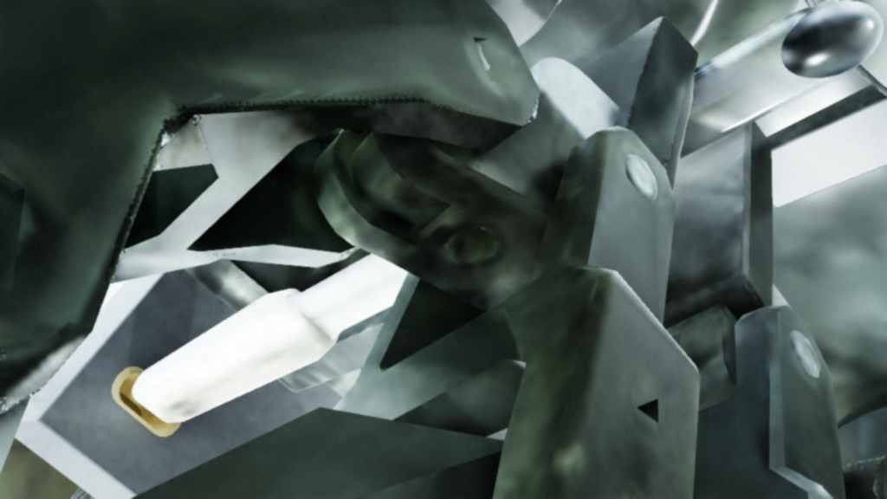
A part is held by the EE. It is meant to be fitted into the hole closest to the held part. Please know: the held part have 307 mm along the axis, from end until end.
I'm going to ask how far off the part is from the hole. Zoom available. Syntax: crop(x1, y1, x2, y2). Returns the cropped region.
crop(50, 290, 250, 490)
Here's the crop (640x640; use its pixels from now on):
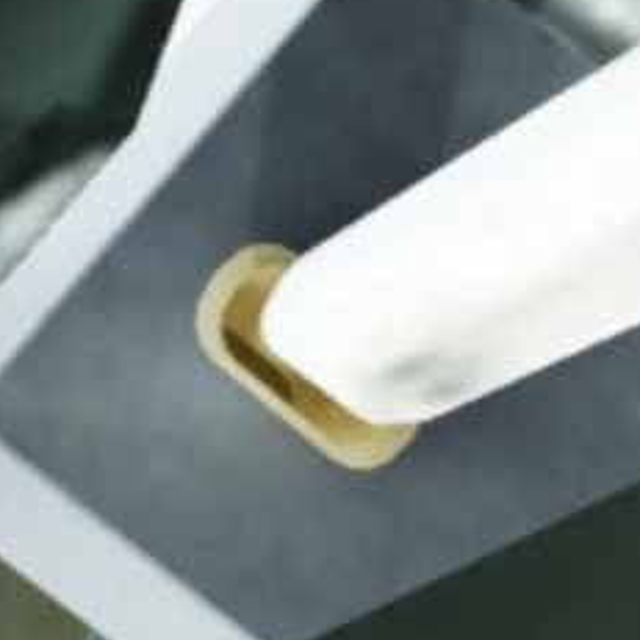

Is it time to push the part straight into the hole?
No. Swing the part's back end 8.5 degrees down in the image and 3.6 degrees away from the camera, pivoting on its leading end. Then push it straight in.

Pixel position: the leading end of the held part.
x=333, y=356

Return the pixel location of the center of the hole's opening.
x=315, y=356

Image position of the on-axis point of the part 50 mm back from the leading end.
x=555, y=233

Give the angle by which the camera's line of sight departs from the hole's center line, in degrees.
24.8 degrees

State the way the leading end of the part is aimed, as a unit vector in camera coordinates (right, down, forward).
[-0.61, 0.33, 0.72]

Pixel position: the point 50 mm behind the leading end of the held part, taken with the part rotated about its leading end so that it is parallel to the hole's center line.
x=601, y=318

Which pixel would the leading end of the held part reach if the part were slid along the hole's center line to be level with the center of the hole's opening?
x=316, y=358
